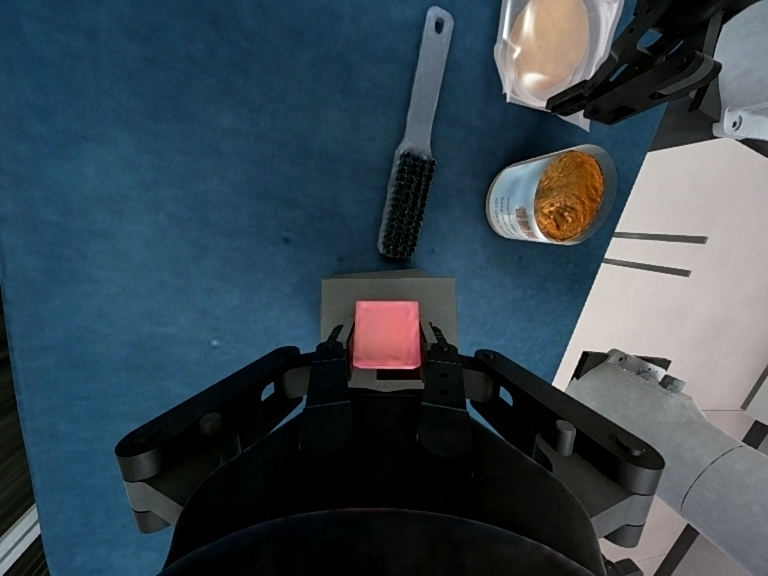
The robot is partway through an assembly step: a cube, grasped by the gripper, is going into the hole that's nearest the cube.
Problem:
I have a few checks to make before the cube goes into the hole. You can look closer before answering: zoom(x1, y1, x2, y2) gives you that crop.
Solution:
zoom(310, 250, 490, 430)
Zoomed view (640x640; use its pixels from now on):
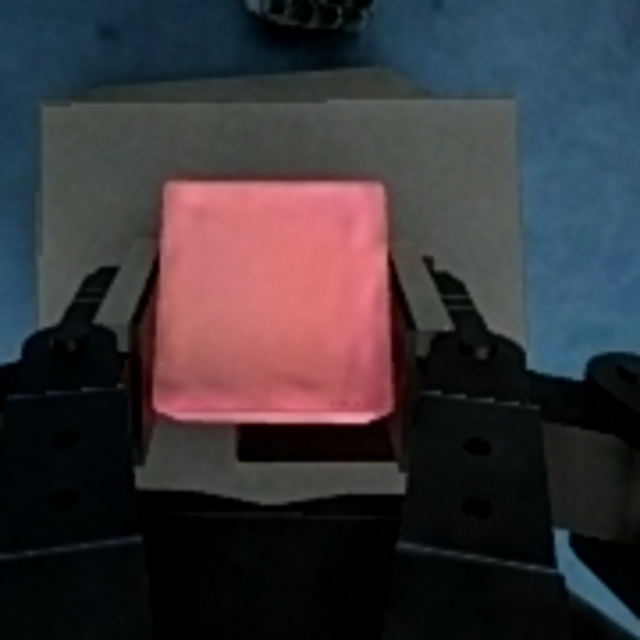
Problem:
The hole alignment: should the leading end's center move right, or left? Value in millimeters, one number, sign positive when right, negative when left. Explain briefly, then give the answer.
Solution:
Leading end at (273, 324), hole at (336, 357)
Gap along the axis ≈ 4.8 mm
Pushed straight in, it lands at (273, 322)
Its miss has a component of 62.4 px left
Scale that way ≈ 5.05 px/mm
Offset = 62.4 / 5.05 = 12.4 mm
=> 12.4
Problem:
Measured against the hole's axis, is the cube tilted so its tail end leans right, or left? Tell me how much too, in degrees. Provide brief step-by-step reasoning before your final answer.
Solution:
Leading end at (273, 324)
30 mm back along its center line: (273, 297)
If it were straight, that would be at (270, 341)
The difference has a component of 3.0 px right
At about 6.25 px/mm, that's 3.0 / 6.25 = 0.5 mm
Its tail end leans asin(0.5 / 30) = 1° that way, so its leading end points left
=> Right, 1°
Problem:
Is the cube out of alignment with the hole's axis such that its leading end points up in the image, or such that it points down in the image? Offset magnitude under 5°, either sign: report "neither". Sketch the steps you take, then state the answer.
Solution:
Leading end at (273, 324)
30 mm back along its center line: (273, 297)
If it were straight, that would be at (270, 341)
The difference has a component of 43.4 px up in the image
At about 6.37 px/mm, that's 43.4 / 6.37 = 6.8 mm
Its tail end leans asin(6.8 / 30) = 13° that way, so its leading end points down in the image
=> Down
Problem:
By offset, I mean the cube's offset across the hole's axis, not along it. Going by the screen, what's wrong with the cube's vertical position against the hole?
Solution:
It's high
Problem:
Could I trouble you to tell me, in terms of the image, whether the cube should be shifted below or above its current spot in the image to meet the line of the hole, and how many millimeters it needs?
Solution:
Below, 6.7 mm
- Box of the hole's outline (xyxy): [234, 253, 441, 462]
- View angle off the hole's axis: 8°
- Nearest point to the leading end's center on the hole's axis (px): (337, 360)
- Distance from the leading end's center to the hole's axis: 14.1 mm
